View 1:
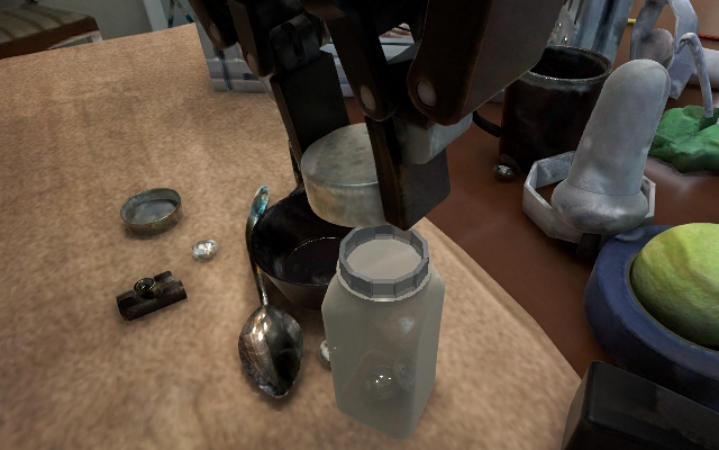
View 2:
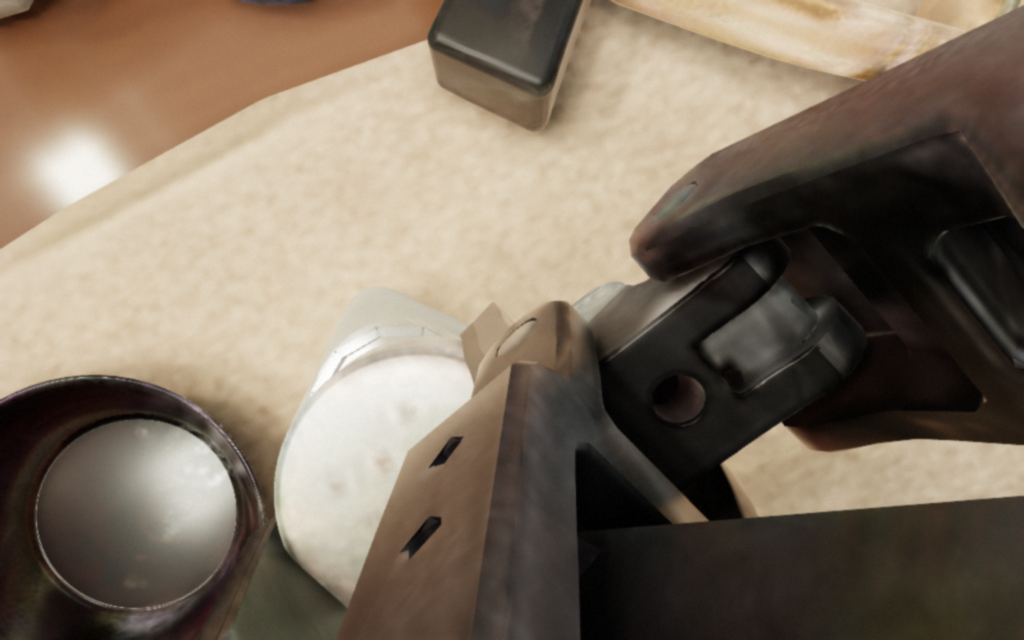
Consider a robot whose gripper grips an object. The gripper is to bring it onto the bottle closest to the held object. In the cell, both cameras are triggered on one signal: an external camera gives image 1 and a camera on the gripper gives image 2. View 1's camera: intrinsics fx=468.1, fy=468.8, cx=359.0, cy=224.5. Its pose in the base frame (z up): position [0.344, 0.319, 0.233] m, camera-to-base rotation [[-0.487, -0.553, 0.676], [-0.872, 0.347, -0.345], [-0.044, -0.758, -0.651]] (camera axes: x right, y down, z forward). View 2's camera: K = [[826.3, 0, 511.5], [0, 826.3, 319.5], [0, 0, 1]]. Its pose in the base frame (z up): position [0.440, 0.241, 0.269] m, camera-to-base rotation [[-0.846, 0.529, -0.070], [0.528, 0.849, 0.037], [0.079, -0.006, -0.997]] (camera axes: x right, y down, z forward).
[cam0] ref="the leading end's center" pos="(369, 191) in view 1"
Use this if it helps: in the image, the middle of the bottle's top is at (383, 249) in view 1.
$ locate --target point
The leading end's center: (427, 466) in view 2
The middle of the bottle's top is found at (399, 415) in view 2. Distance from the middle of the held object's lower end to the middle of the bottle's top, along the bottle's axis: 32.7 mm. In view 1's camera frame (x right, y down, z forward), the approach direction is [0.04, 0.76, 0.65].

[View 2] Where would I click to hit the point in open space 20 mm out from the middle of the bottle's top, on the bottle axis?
(393, 428)

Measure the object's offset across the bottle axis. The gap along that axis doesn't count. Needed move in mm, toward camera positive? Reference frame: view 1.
-6.0 mm

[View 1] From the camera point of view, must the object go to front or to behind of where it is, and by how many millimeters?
To behind, 6.0 mm

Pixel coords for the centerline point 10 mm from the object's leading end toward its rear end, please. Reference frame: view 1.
(365, 165)

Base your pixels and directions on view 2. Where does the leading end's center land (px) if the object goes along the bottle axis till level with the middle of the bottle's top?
(431, 437)

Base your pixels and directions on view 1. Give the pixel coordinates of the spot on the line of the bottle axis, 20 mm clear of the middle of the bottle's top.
(382, 209)

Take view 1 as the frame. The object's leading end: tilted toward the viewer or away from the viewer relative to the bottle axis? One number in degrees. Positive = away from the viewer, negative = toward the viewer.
-2.5

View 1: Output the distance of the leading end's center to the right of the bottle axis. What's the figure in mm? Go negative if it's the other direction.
-4.6

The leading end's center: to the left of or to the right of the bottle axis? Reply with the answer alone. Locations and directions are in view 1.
left

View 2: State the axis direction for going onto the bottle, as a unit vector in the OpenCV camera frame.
[-0.08, 0.01, 1.00]

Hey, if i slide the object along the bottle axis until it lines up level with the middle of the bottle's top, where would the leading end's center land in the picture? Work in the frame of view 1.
(371, 260)
